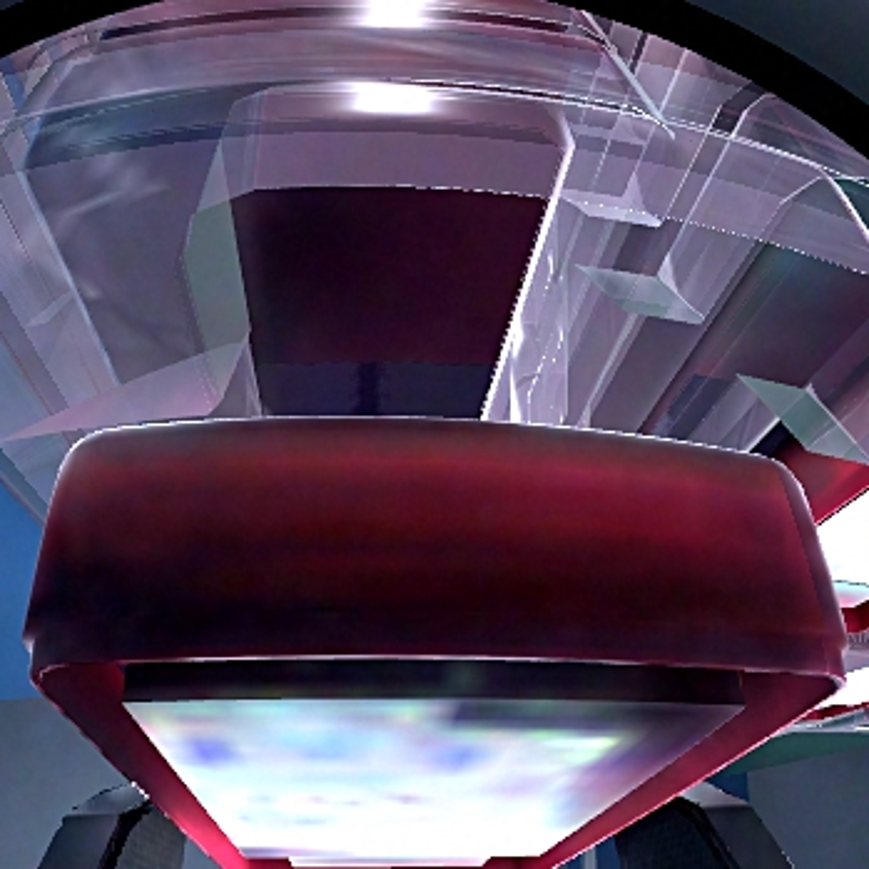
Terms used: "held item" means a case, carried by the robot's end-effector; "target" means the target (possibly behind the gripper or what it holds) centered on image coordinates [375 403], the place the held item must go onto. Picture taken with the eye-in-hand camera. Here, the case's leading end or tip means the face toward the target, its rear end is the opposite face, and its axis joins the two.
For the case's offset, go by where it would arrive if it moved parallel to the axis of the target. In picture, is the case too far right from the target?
Yes
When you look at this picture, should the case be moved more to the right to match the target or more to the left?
left
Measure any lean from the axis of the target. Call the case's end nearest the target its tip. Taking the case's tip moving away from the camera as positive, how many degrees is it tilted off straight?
10°
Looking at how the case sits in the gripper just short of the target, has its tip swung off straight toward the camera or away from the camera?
Its tip has swung 10° away from the camera.
